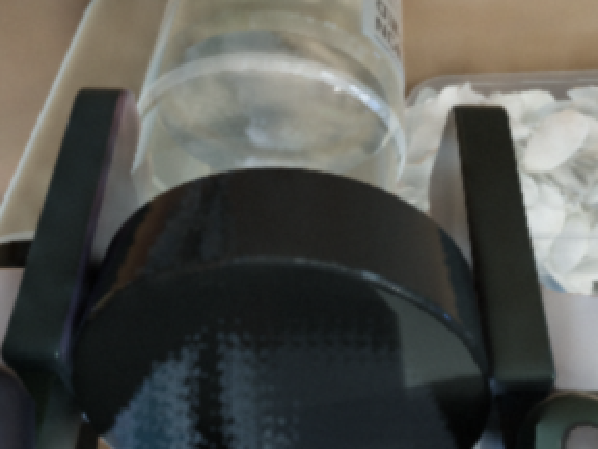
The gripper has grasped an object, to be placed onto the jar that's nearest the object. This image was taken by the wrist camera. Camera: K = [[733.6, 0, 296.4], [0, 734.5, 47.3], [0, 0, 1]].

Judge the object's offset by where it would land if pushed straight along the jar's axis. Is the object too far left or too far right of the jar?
right

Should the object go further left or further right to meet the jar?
left

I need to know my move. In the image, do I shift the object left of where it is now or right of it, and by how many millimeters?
Left of it, 5.0 mm

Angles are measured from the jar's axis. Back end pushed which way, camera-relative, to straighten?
Away from the camera.

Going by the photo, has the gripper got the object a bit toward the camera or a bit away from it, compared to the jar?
A bit toward the camera, 8.5 mm.

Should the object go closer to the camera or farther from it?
Farther
